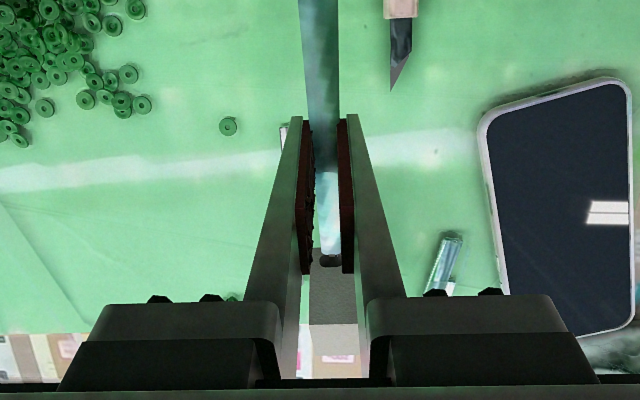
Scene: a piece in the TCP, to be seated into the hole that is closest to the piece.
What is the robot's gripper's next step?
Shift the piece 3 mm further from the camera. Then push it straight in.
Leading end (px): [331, 251]
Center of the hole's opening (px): [331, 260]
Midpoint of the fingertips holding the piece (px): [326, 148]
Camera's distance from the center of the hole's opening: 19.2 cm
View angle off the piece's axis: 30 degrees
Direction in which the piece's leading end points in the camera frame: [0.05, 0.60, 0.80]
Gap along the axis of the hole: 14 mm
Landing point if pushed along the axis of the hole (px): [332, 265]
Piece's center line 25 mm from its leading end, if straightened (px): [329, 219]
